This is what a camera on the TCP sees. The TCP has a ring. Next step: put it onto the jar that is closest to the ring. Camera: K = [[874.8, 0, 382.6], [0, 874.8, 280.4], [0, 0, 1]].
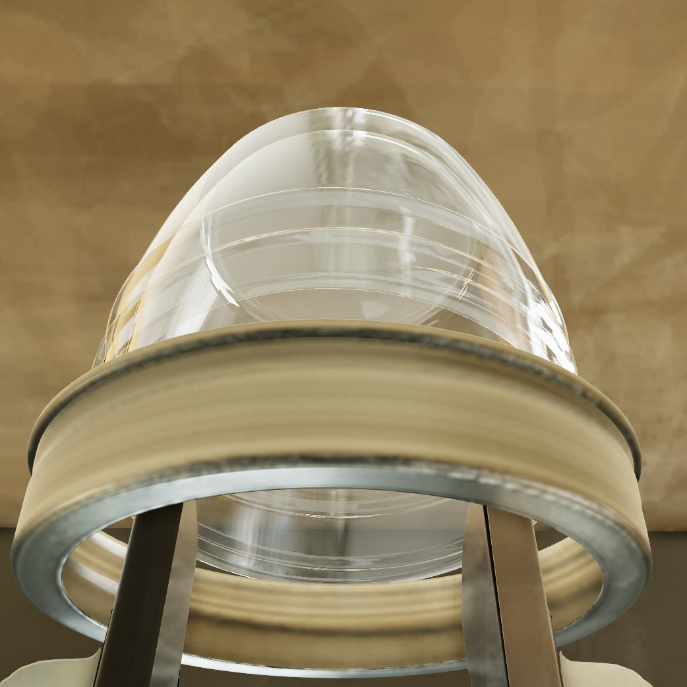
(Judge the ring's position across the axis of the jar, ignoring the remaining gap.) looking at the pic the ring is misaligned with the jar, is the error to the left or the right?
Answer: to the right
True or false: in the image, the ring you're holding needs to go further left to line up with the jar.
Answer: True
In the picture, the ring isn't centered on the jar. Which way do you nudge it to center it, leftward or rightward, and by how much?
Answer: Leftward, 0.6 mm
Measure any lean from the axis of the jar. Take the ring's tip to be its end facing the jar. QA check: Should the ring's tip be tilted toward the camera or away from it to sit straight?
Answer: The tip should be tilted 11° away from the camera.
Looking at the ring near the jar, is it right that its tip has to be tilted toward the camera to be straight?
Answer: No
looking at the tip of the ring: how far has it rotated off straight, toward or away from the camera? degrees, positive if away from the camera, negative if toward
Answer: -11°
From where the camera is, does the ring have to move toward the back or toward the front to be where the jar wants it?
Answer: back
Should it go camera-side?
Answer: No.
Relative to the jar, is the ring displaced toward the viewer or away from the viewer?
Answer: Toward the viewer
